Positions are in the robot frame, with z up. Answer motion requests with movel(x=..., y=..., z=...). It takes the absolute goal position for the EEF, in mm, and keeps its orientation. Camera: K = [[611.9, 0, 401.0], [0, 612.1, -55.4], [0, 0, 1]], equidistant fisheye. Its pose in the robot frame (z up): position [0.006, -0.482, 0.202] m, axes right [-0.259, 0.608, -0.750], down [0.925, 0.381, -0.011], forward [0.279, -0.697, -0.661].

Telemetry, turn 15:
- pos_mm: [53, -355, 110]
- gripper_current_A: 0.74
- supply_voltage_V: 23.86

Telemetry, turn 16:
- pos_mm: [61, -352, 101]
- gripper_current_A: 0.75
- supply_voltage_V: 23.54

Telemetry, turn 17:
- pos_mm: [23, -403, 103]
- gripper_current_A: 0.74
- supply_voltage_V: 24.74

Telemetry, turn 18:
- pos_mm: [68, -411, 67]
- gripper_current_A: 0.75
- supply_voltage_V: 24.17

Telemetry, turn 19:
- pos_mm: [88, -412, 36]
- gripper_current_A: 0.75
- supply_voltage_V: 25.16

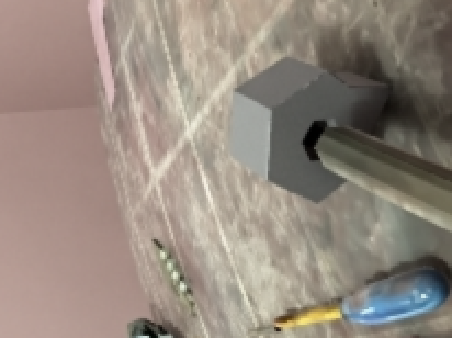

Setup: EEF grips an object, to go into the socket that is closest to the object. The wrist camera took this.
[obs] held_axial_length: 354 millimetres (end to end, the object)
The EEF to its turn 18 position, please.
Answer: movel(x=68, y=-411, z=67)

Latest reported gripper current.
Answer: 0.75 A
